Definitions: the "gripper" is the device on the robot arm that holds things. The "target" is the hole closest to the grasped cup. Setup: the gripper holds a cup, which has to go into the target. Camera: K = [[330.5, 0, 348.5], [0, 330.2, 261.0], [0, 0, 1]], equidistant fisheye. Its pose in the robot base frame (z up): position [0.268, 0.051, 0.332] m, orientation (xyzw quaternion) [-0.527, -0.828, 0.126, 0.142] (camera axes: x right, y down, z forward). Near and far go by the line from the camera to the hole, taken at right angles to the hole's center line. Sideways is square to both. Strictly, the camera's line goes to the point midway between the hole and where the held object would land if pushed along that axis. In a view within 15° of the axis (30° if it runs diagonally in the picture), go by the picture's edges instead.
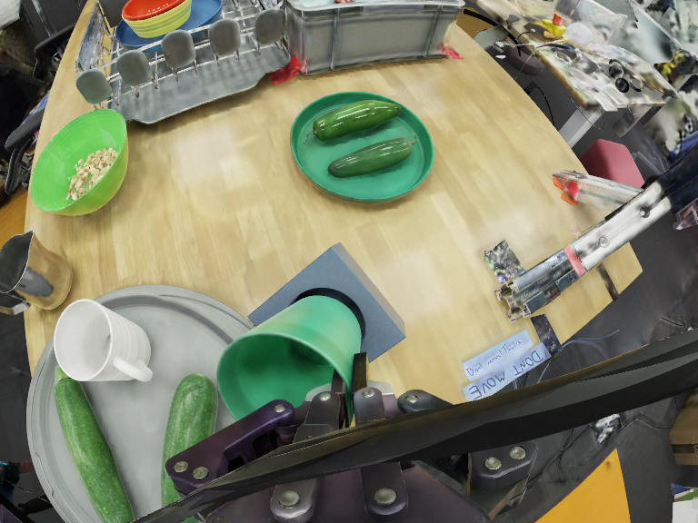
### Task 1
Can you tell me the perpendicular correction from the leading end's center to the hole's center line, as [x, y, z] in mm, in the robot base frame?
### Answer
[-0.4, -0.4, 0.2]
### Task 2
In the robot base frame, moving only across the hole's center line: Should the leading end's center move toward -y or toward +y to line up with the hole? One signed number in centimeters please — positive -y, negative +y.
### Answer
0.0
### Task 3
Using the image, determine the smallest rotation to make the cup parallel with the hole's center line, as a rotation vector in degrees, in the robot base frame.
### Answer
[-1, -5, 0]
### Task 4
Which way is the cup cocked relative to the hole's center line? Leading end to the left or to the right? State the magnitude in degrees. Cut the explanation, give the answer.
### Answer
0 degrees
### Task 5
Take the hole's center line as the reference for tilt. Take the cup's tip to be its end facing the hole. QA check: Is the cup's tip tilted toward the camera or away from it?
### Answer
The tip is tilted 5° toward the camera.
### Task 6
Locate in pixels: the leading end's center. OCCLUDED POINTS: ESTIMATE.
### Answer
[321, 332]
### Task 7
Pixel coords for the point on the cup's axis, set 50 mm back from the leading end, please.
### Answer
[300, 366]
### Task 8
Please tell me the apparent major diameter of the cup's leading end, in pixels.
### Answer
79 px
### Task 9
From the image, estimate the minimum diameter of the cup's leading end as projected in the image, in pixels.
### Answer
69 px
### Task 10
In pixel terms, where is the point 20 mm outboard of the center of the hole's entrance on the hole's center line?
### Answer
[318, 337]
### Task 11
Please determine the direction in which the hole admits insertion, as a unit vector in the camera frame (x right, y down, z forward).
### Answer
[0.12, -0.13, 0.98]
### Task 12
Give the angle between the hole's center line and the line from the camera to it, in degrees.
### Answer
22 degrees
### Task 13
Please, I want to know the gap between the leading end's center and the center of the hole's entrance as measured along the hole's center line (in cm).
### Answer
0.8 cm
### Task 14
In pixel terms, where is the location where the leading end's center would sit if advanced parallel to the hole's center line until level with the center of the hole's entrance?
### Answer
[324, 329]
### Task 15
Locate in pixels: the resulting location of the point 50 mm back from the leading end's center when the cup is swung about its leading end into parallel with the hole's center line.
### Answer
[304, 360]
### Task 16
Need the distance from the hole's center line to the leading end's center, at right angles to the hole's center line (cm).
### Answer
0.1 cm
